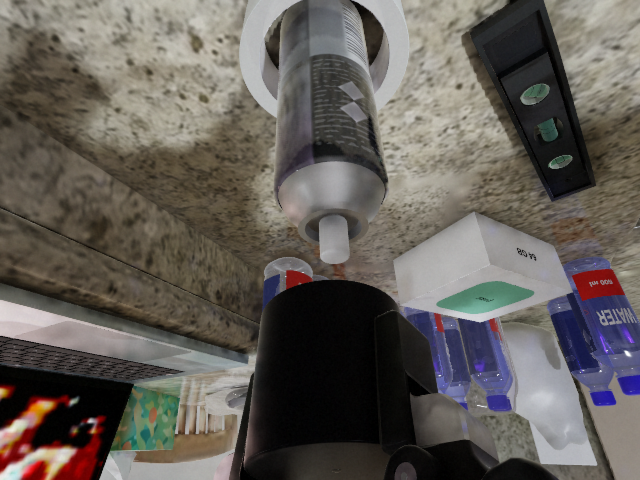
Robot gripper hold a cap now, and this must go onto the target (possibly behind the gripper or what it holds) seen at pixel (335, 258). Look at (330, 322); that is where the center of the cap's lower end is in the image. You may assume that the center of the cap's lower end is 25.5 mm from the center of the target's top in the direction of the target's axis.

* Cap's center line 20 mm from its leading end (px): (332, 375)
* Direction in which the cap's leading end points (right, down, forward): [-0.01, -0.70, 0.71]
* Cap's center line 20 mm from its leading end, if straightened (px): (333, 379)
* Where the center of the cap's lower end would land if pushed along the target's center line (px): (327, 261)

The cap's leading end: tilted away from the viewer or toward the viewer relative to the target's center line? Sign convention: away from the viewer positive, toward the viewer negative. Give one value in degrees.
15

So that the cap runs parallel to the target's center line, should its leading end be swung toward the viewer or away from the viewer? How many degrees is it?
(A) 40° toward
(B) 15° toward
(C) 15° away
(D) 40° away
B

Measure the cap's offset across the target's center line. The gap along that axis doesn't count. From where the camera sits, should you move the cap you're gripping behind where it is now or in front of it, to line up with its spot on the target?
In front

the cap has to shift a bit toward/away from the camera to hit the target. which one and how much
toward, 2 mm

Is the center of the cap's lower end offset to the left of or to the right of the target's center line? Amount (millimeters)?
3 mm left

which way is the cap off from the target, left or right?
left

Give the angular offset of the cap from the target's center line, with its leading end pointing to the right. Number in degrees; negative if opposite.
0
